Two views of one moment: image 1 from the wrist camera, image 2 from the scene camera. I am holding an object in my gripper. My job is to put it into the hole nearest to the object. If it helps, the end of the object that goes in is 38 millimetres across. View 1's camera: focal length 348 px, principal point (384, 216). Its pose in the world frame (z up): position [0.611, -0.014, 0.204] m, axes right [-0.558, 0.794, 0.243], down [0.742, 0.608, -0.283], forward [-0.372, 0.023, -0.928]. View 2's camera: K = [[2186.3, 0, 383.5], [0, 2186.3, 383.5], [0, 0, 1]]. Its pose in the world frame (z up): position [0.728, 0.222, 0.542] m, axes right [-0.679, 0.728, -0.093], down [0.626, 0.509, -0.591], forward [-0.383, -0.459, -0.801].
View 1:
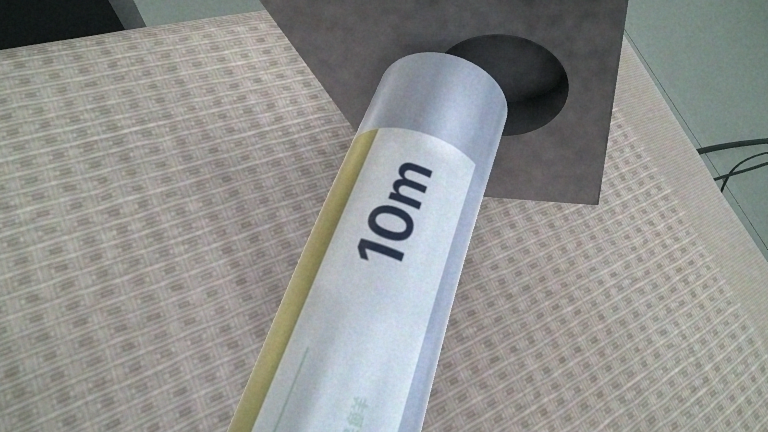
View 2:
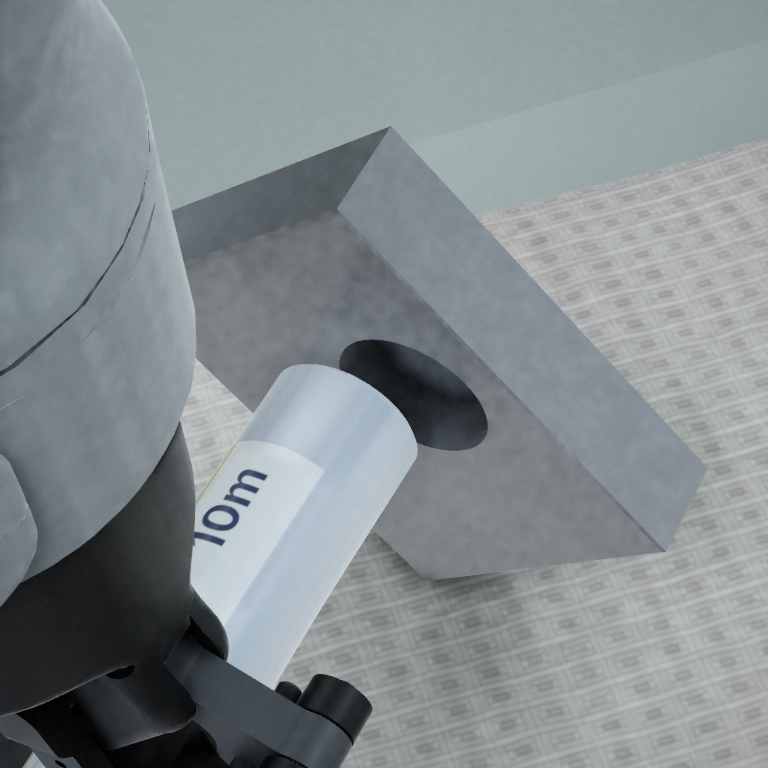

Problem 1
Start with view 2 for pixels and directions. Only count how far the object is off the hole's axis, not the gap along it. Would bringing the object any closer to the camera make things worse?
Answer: No
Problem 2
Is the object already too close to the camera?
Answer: No
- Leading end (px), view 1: (441, 103)
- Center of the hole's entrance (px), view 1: (494, 93)
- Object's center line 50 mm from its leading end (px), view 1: (385, 260)
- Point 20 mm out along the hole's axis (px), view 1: (479, 148)
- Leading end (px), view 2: (349, 414)
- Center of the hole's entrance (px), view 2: (412, 396)
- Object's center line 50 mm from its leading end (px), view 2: (244, 578)
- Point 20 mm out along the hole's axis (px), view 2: (374, 460)
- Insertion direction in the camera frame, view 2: [0.45, -0.74, 0.50]
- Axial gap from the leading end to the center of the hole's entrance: 8.0 mm
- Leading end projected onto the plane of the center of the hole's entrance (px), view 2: (364, 389)
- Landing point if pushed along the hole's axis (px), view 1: (448, 83)
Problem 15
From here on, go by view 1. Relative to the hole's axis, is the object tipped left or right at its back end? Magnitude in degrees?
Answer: Left, 1°
